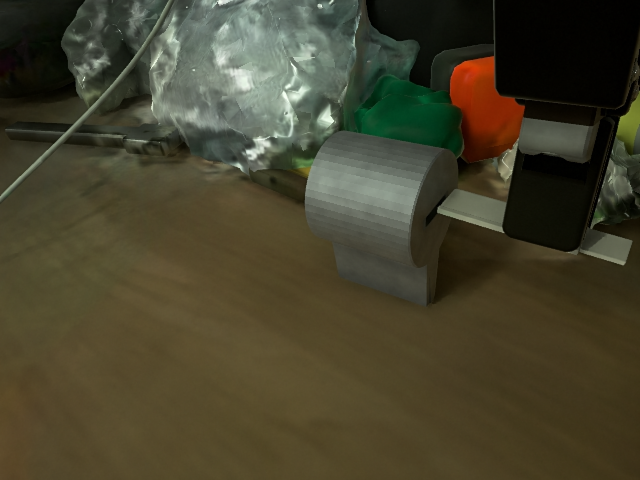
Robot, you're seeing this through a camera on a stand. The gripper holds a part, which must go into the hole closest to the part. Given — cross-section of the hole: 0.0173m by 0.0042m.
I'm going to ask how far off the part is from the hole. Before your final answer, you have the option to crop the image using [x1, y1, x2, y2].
[340, 30, 610, 300]
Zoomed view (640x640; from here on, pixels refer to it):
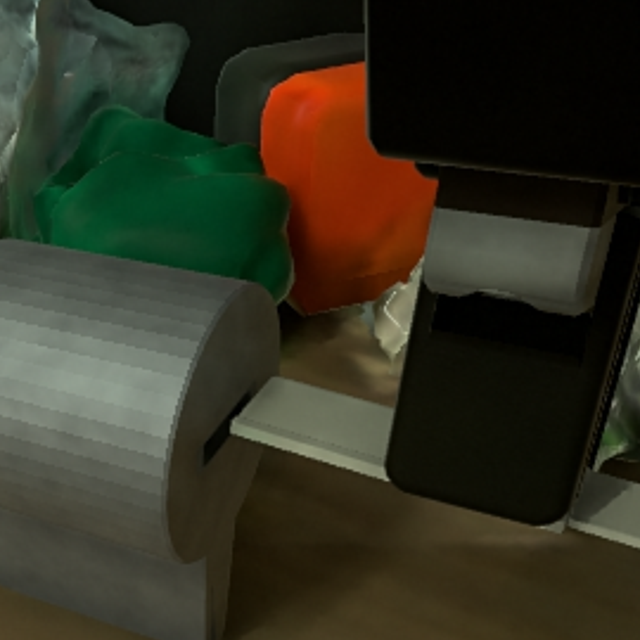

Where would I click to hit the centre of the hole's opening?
(227, 426)

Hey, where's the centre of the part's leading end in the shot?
(252, 403)

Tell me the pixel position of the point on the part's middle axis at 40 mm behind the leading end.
(548, 489)

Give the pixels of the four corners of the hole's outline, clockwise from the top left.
(251, 385), (249, 409), (202, 470), (203, 445)

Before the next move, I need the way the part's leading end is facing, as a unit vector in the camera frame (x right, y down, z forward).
[-0.83, -0.31, 0.47]

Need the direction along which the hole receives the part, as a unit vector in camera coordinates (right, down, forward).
[-0.83, -0.26, 0.49]

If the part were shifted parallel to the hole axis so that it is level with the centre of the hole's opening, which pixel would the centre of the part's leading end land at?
(230, 398)

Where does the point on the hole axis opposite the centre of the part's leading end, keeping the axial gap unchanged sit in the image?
(248, 432)

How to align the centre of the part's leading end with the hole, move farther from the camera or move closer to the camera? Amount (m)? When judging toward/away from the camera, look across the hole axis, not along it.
Farther, 0.0019 m

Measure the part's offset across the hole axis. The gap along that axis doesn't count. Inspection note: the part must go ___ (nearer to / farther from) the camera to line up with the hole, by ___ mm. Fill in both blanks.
Farther from, 1.9 mm

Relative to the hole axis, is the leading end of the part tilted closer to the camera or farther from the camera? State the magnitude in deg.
Closer, 1 deg

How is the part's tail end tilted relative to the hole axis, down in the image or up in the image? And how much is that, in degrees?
Down, 3 deg

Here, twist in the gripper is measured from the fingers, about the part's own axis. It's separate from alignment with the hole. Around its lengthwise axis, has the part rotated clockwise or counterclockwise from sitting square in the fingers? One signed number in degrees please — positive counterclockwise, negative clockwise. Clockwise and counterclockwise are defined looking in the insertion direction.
13
